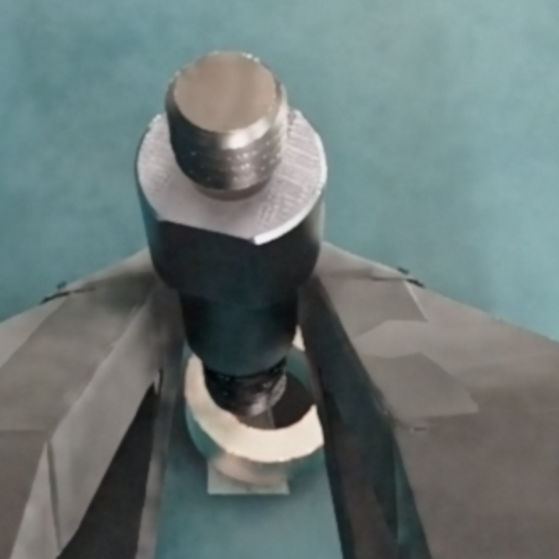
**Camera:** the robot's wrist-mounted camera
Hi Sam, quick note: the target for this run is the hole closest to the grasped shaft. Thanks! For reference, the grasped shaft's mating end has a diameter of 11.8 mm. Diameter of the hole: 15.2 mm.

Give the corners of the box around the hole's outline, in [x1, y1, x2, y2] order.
[217, 338, 318, 430]

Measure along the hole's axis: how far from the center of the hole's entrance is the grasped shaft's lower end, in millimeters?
7.8 mm

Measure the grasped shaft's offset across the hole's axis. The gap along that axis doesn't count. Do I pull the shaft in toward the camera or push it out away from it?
Push it out away from the camera, 4.0 mm.

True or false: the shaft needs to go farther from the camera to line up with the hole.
True

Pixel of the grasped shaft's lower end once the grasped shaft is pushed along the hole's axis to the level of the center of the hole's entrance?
(243, 405)

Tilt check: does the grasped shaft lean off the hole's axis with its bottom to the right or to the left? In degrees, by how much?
right, 4°

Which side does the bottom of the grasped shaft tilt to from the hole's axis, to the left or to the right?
right

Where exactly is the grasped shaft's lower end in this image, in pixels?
(245, 383)

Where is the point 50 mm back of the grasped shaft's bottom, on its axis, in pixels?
(232, 191)

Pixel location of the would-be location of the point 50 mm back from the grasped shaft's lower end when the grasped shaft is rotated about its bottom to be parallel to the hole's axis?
(266, 192)

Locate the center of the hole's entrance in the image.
(268, 383)
